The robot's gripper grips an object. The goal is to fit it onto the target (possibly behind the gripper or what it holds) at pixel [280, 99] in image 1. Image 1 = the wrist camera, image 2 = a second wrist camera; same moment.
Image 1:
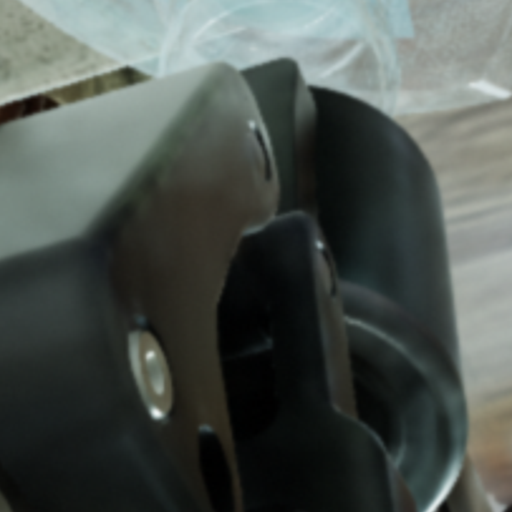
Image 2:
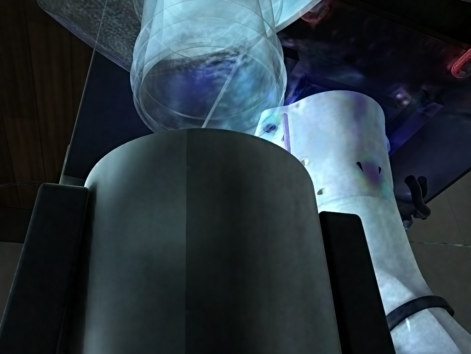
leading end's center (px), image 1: x=284, y=222
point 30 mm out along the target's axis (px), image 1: x=286, y=215
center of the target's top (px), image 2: x=209, y=103
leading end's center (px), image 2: x=201, y=203
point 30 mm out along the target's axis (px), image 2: x=210, y=213
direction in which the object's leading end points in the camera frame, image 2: [-0.05, -0.79, 0.62]
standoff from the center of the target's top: 28.5 mm
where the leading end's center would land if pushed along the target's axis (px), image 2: x=201, y=99
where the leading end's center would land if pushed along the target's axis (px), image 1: x=278, y=111

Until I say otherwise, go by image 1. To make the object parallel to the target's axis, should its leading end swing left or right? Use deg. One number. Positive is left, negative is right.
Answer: 1

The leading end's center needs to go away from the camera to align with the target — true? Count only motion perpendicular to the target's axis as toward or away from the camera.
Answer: no

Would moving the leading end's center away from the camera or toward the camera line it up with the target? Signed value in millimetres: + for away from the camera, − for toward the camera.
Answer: -2.1

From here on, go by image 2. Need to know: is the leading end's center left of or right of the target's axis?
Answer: left

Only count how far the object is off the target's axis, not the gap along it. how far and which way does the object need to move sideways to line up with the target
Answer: 1.7 mm right
